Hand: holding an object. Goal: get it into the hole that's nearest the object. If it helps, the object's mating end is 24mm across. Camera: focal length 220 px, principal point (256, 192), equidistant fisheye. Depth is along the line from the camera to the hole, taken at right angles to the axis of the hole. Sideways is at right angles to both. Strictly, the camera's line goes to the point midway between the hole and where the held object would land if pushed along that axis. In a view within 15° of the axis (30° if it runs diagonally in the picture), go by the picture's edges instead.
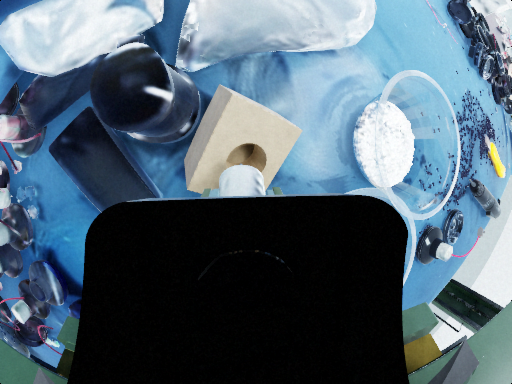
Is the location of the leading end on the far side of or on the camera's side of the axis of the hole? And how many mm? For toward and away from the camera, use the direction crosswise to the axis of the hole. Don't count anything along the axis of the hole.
camera's side, 1.9 mm
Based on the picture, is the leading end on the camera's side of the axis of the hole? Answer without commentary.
yes
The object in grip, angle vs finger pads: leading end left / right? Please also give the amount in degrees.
0 degrees
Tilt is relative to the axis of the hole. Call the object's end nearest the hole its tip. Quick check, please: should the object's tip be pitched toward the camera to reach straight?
No
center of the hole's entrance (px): (246, 162)
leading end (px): (240, 164)
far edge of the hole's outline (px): (255, 177)
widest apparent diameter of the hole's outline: 43 px
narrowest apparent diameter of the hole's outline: 36 px
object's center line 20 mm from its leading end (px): (241, 189)
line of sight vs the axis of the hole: 32 degrees
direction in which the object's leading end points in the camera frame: [-0.07, -0.74, 0.67]
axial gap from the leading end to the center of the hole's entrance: 1.5 mm
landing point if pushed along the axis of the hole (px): (240, 163)
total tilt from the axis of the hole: 18 degrees
